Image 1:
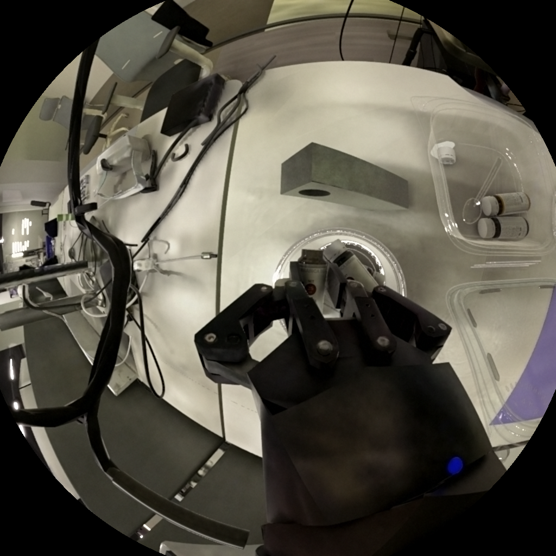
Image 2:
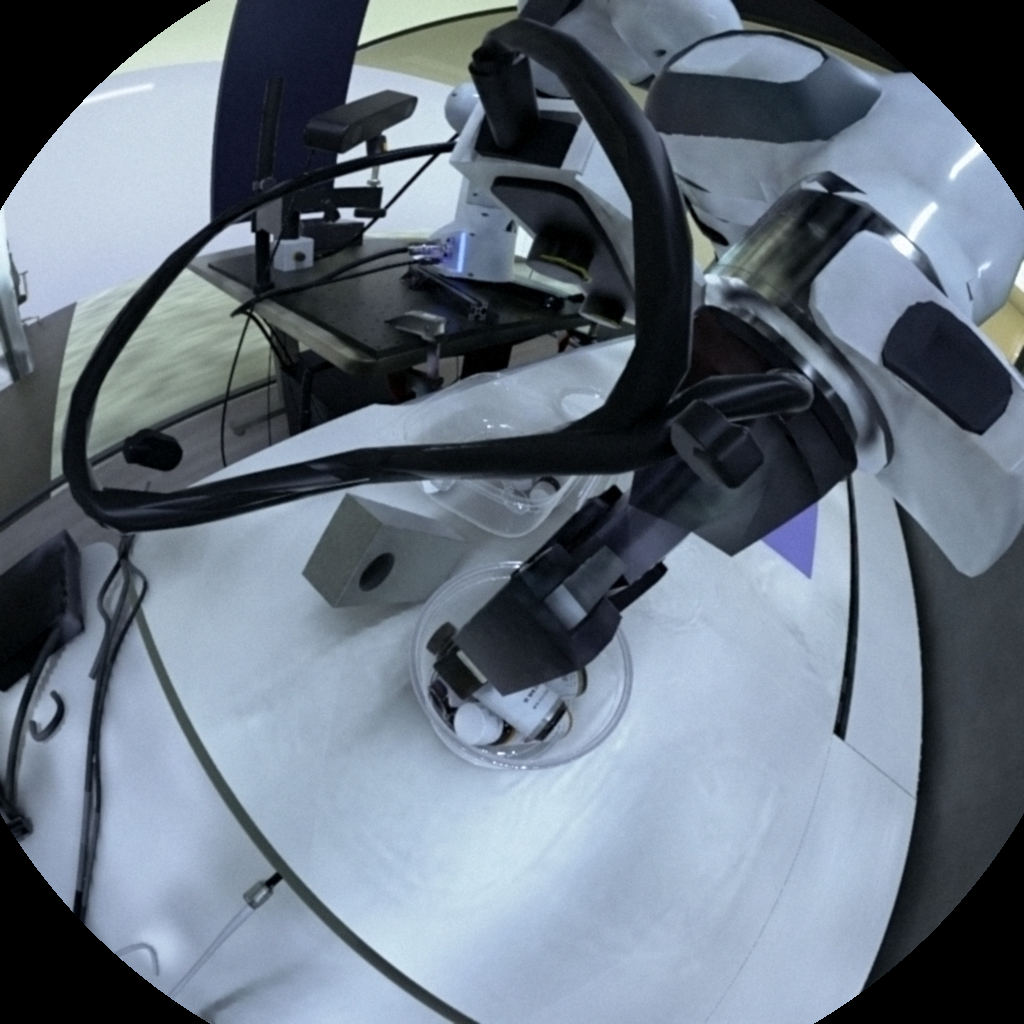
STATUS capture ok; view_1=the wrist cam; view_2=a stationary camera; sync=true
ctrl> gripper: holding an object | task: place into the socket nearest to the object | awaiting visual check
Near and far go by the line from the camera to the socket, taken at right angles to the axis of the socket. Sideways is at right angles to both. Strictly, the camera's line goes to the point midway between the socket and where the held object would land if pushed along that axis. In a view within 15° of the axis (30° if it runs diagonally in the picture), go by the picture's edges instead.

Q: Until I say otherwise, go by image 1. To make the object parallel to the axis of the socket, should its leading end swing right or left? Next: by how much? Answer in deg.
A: 0°
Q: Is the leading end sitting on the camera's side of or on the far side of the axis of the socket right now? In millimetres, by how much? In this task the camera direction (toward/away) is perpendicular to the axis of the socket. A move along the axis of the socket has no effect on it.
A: 7.1 mm to the far side
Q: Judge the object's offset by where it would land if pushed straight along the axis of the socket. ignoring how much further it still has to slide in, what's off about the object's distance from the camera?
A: it's too far
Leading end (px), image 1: (312, 249)
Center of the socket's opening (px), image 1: (314, 193)
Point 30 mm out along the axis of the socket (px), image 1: (313, 230)
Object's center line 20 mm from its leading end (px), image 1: (311, 273)
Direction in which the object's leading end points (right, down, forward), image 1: [0.04, -0.98, -0.19]
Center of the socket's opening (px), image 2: (377, 572)
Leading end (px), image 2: (438, 635)
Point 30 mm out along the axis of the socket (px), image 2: (418, 608)
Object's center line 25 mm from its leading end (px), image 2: (478, 667)
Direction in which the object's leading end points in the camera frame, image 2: [-0.79, -0.53, 0.30]
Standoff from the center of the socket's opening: 44.8 mm
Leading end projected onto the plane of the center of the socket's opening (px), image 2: (376, 581)
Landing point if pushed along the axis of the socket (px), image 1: (314, 195)
